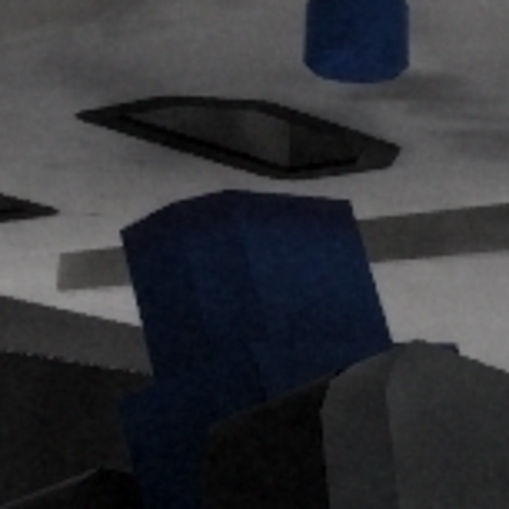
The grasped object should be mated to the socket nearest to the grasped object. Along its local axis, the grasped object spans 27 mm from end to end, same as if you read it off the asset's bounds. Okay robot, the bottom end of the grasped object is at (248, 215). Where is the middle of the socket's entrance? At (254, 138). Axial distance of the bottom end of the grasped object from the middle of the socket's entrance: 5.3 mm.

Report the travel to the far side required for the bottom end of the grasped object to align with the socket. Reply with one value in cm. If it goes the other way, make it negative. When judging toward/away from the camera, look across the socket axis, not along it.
0.0
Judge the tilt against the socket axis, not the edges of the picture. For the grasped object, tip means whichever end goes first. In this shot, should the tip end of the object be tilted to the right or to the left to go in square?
It should be tilted to the right.
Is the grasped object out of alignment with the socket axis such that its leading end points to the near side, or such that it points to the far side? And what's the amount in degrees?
4° to the far side
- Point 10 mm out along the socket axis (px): (249, 283)
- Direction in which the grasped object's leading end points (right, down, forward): [-0.20, -0.89, 0.42]
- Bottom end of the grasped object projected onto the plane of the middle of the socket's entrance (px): (251, 140)
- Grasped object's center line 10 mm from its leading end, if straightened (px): (242, 362)
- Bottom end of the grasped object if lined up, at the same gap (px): (251, 213)
